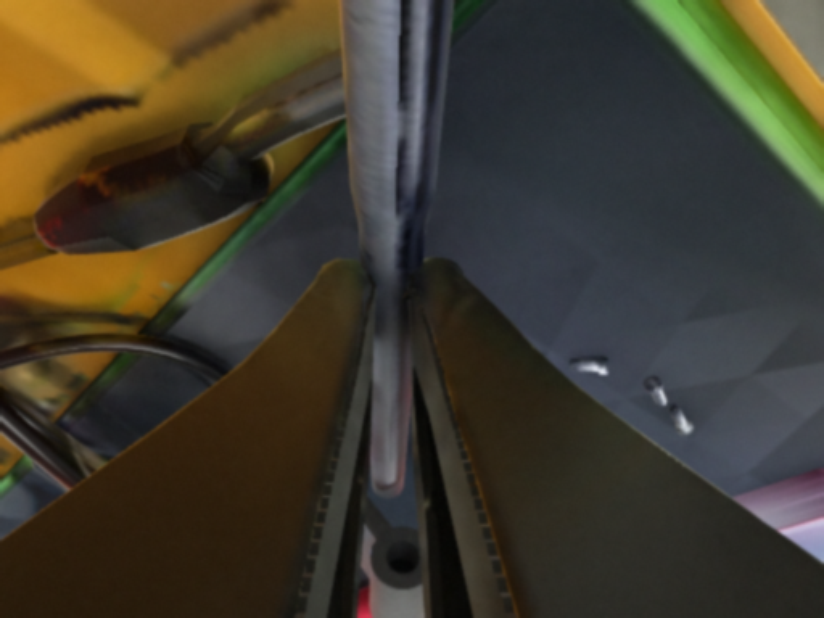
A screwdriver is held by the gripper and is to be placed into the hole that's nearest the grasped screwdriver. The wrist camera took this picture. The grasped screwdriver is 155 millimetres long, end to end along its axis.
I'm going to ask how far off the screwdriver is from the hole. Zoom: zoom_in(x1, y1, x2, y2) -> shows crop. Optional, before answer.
zoom_in(290, 388, 520, 618)
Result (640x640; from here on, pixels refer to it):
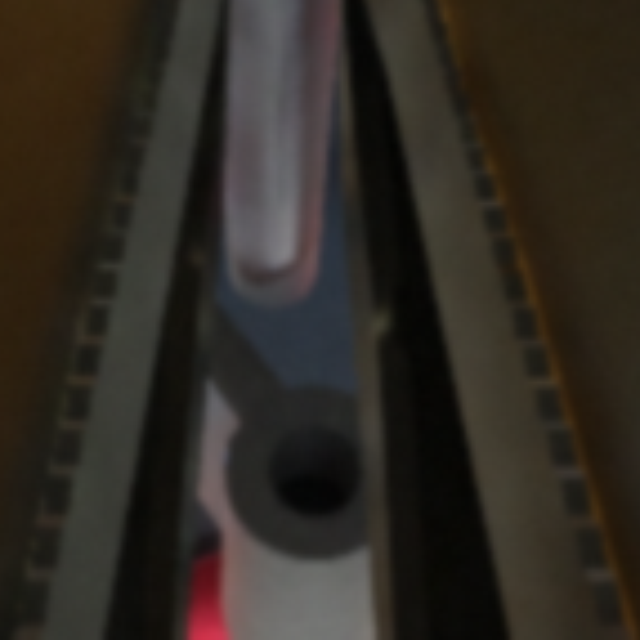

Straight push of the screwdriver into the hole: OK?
Not yet. Tilt the screwdriver's tail end 12 deg away from the camera, pivoting on its leading end. Move the screwdriver 5 mm right and 8 mm toward the camera. Then guide it straight in.

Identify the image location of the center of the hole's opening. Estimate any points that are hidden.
[314, 470]

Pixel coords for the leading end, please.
[272, 264]

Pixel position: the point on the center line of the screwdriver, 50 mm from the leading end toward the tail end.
[276, 28]

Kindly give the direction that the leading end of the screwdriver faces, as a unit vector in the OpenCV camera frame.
[-0.03, 0.48, 0.87]

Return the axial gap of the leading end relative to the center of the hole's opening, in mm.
21 mm

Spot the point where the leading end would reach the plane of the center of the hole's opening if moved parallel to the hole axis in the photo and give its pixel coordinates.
[266, 382]

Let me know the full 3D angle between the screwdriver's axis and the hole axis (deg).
12 deg
